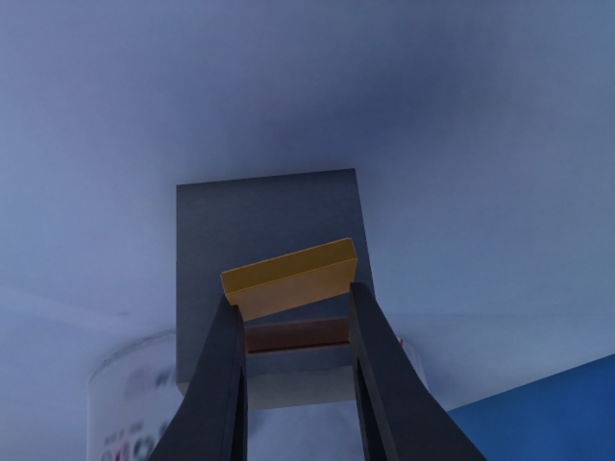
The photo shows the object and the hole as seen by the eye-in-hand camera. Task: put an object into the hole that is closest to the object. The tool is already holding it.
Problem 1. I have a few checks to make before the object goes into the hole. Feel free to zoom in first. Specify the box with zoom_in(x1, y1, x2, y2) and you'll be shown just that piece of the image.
zoom_in(190, 180, 430, 420)
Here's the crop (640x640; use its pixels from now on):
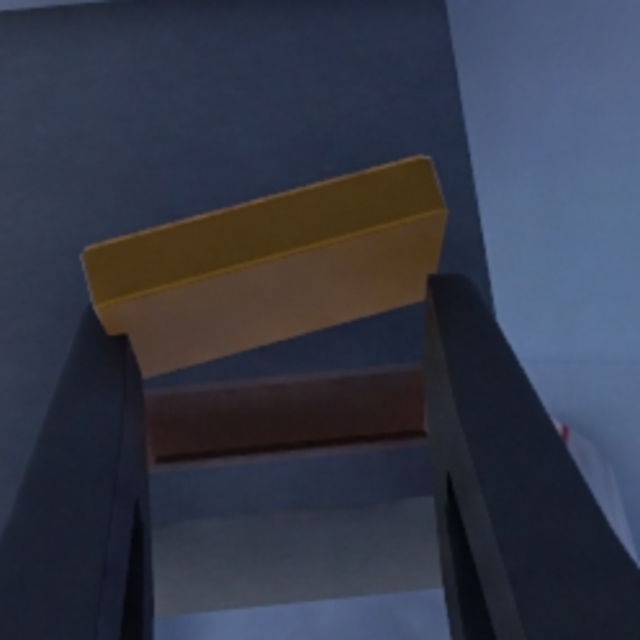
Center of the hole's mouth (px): (287, 416)
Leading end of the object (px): (276, 314)
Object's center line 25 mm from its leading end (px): (264, 232)
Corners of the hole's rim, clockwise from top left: (137, 397), (430, 368), (440, 435), (141, 466)
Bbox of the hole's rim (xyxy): [137, 368, 440, 466]
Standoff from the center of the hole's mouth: 23.9 mm
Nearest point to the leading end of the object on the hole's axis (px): (275, 309)
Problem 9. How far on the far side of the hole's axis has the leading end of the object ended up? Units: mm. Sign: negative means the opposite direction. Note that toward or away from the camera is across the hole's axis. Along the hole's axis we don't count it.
-0.4
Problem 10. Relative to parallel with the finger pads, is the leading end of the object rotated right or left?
Right
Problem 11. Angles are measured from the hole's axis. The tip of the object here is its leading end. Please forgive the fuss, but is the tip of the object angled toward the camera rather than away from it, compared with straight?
No
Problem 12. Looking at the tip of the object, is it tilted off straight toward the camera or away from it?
Away
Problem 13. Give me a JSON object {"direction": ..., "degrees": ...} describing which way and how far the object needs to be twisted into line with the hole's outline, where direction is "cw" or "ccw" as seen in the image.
{"direction": "cw", "degrees": 10.1}
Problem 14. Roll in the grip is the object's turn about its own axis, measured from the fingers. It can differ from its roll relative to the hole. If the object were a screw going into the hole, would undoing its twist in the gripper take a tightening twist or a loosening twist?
It would take a tightening twist of 11.6 degrees.
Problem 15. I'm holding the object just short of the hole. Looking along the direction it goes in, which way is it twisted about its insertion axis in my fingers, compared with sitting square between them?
Counterclockwise
